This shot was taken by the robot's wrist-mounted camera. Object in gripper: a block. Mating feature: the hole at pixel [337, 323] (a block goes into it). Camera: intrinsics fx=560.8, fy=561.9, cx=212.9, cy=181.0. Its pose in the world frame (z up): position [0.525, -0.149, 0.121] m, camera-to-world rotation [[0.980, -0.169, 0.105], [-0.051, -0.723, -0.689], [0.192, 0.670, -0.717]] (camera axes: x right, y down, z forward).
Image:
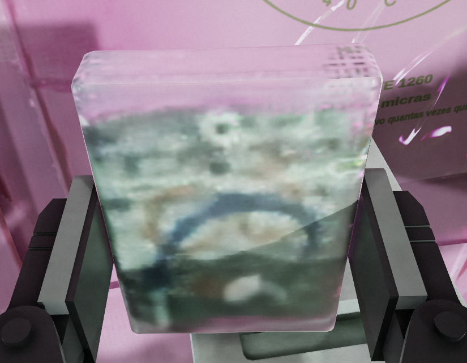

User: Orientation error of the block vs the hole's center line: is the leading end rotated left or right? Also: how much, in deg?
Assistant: 1° right
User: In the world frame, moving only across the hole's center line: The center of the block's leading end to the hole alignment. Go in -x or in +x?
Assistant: +x
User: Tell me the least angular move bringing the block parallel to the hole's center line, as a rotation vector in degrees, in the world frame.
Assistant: [1, 0, -1]
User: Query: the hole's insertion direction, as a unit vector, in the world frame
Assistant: [-0.03, -1.00, 0.00]
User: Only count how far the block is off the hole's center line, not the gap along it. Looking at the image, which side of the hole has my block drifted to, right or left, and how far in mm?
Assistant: Left, 29.6 mm
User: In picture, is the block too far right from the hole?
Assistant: No
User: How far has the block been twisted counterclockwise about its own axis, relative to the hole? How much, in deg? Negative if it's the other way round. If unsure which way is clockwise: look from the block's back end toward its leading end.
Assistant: -9
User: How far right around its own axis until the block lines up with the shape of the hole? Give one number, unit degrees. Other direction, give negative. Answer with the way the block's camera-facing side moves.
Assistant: +9
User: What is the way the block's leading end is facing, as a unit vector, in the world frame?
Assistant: [-0.02, -1.00, 0.02]
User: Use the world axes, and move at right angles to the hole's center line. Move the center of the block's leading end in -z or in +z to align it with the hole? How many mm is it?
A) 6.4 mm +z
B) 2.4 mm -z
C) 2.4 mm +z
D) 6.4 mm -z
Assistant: A
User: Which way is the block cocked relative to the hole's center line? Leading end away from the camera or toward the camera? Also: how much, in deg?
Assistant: 1° toward
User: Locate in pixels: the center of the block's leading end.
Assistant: [232, 314]
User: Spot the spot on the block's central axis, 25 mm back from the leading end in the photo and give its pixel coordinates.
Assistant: [230, 257]
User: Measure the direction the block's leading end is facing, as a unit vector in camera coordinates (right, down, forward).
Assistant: [0.04, 0.74, 0.67]
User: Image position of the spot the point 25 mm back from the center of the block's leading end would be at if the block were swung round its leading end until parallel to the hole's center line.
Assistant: [231, 258]
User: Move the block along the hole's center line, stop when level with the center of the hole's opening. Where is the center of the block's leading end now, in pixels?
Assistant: [232, 323]
